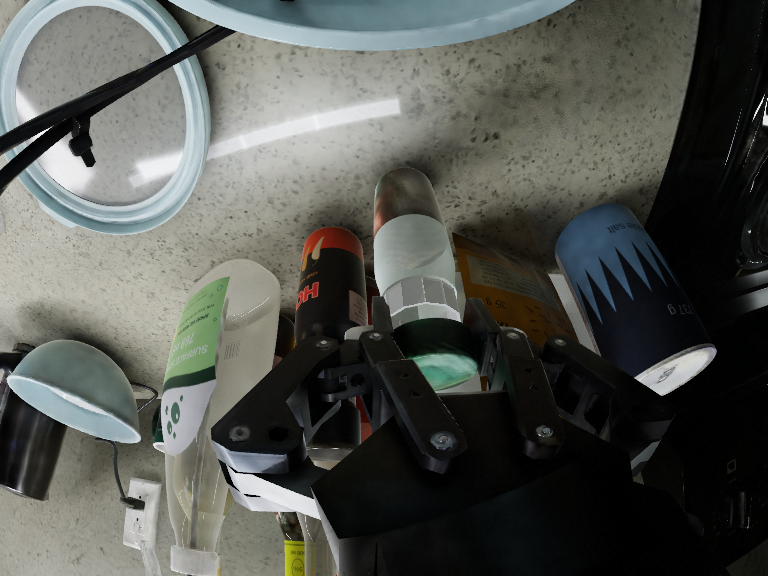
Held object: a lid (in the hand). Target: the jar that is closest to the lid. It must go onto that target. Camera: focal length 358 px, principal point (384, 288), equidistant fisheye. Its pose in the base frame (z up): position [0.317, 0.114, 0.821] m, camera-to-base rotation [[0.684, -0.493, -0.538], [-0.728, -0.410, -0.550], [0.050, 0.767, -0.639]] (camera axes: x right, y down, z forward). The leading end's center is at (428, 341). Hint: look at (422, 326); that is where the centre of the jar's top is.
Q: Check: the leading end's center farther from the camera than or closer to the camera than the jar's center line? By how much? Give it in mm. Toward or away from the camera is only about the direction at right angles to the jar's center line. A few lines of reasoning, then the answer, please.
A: Leading end at (428, 341), jar at (422, 326)
Gap along the axis ≈ 4.9 mm
Pushed straight on, it lands at (427, 333)
Its miss has a component of 7.5 px farther from the camera
Scale that way ≈ 1.16 px/mm
Offset = 7.5 / 1.16 = 6.5 mm
So: Farther, 6.5 mm
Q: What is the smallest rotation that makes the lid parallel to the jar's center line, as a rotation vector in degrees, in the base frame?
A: [0, 2, 0]
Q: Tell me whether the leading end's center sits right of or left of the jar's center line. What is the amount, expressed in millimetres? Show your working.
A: Leading end at (428, 341), jar at (422, 326)
Gap along the axis ≈ 4.9 mm
Pushed straight on, it lands at (427, 333)
Its miss has a component of 4.3 px right
Scale that way ≈ 2.16 px/mm
Offset = 4.3 / 2.16 = 2.0 mm
So: Right, 2.0 mm
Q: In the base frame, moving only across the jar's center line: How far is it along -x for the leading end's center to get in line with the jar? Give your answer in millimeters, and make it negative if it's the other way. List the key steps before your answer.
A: Move right ≈ -2.0 mm, along [0.80, -0.60, 0.00]
Move farther from the camera ≈ -6.5 mm, along [-0.60, -0.80, 0.00]
x: -2.0 × 0.8 + -6.5 × -0.6 = 2.3 mm
So: -2.3
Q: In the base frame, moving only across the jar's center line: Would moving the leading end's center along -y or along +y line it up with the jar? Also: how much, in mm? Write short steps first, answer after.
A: Move right ≈ -2.0 mm, along [0.80, -0.60, 0.00]
Move farther from the camera ≈ -6.5 mm, along [-0.60, -0.80, 0.00]
y: -2.0 × -0.6 + -6.5 × -0.8 = 6.4 mm
So: +y, 6.4 mm
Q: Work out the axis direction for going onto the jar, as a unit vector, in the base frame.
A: [0.00, 0.00, -1.00]
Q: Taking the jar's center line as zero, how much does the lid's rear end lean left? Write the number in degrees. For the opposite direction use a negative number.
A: 1
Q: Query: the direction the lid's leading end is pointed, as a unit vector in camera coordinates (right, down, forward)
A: [-0.03, -0.78, 0.62]
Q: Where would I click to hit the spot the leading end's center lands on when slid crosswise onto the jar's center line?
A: (423, 335)
